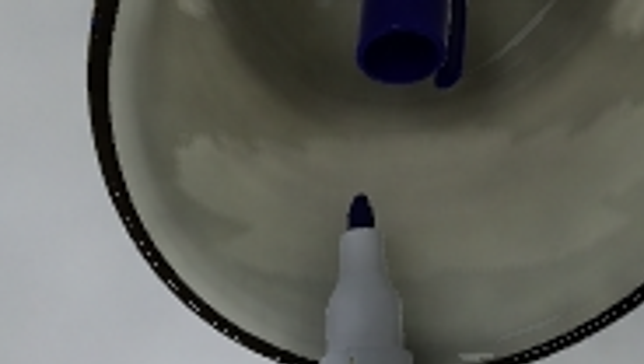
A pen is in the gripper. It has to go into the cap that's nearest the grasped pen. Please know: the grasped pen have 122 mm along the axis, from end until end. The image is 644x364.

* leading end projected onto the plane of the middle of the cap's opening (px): (374, 44)
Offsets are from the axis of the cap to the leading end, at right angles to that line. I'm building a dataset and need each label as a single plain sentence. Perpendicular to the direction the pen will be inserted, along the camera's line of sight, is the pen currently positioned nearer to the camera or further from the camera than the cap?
It is positioned nearer to the camera.
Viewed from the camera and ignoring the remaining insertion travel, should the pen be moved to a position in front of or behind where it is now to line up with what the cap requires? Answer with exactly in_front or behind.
behind
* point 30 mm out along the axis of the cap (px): (385, 221)
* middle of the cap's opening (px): (400, 57)
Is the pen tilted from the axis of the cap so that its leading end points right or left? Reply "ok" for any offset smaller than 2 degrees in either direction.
left
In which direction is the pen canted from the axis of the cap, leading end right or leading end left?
left
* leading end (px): (360, 194)
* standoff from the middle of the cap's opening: 0.0269 m
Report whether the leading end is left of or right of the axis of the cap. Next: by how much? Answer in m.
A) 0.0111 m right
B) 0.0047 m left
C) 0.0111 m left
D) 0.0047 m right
B
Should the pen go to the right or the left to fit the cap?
It should go to the right.
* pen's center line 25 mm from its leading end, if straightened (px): (346, 336)
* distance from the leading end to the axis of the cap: 0.0057 m
